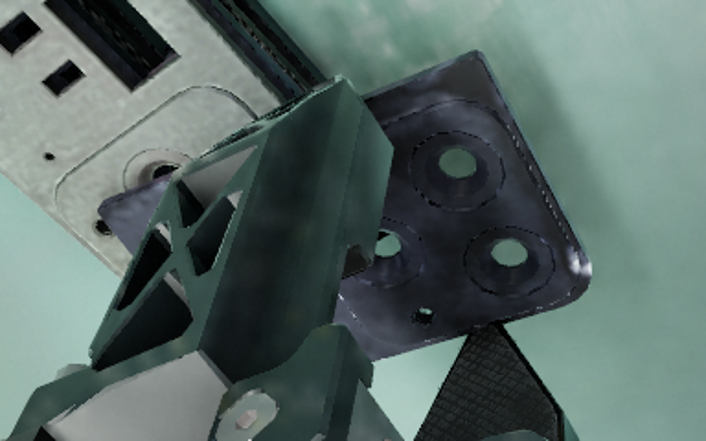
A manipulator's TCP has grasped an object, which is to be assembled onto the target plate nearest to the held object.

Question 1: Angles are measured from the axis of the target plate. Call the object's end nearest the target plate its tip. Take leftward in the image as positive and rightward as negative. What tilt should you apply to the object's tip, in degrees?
4°

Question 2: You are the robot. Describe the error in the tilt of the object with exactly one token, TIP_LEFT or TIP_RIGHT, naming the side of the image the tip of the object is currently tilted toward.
TIP_RIGHT

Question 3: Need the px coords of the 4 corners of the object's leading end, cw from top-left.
[98, 202], [480, 47], [606, 286], [251, 390]

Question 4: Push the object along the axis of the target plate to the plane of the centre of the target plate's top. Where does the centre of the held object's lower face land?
[352, 229]

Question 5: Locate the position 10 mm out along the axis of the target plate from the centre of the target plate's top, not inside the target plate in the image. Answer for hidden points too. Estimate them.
[188, 256]

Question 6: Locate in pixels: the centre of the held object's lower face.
[349, 243]

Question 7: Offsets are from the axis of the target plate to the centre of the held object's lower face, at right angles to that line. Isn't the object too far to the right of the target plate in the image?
Yes

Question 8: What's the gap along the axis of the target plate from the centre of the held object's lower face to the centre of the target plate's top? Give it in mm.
4 mm

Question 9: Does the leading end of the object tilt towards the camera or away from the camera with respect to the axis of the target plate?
towards

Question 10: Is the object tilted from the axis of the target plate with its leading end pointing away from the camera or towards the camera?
towards

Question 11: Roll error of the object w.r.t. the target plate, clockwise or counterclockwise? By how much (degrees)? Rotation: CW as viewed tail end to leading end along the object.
clockwise, 9°

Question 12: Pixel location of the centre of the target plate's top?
[201, 222]

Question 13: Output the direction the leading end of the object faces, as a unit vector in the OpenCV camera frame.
[0.13, -0.59, 0.80]
